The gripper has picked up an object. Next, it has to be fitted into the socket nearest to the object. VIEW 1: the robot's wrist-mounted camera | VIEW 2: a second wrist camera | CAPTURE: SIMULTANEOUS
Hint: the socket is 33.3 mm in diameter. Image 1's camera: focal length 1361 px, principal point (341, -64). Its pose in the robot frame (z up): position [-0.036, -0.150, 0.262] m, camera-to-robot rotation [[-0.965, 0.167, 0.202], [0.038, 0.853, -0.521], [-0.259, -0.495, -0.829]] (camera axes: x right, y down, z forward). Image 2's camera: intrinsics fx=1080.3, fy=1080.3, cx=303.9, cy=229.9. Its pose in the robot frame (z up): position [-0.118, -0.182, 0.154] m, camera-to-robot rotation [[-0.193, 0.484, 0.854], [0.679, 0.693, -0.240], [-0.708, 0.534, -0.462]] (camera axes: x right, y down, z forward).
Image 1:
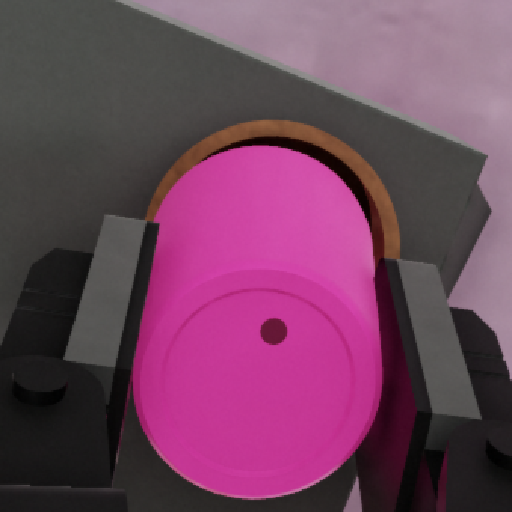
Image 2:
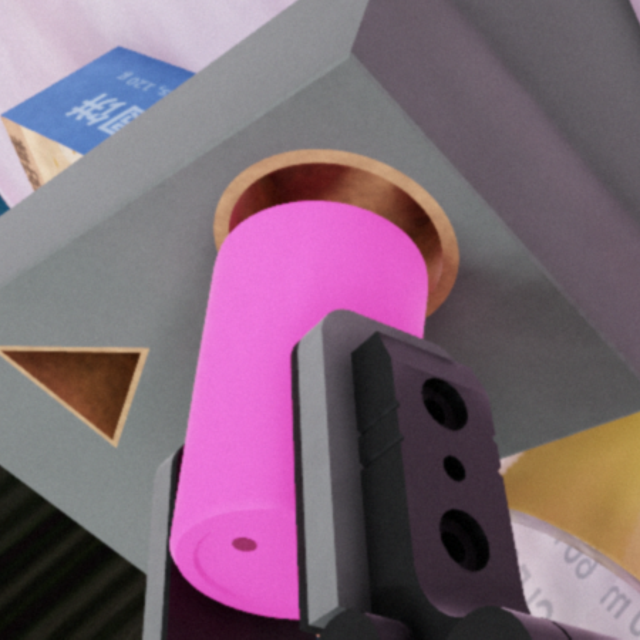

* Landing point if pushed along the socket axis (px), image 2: (327, 256)
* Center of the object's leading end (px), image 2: (320, 279)
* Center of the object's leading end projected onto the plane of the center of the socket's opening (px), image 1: (260, 247)
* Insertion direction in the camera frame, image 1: [-0.07, 0.06, 1.00]
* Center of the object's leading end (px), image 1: (260, 253)
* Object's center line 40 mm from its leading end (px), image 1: (266, 362)

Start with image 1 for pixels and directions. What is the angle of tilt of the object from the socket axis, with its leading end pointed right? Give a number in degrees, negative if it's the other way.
-1
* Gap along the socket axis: 5.2 mm
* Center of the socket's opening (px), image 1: (271, 248)

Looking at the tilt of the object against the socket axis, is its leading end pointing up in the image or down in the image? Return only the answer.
Up

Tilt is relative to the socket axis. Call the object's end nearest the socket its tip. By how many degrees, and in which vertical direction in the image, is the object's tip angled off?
8° up
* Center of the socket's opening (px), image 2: (333, 250)
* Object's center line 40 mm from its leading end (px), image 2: (294, 515)
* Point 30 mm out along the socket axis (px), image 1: (275, 290)
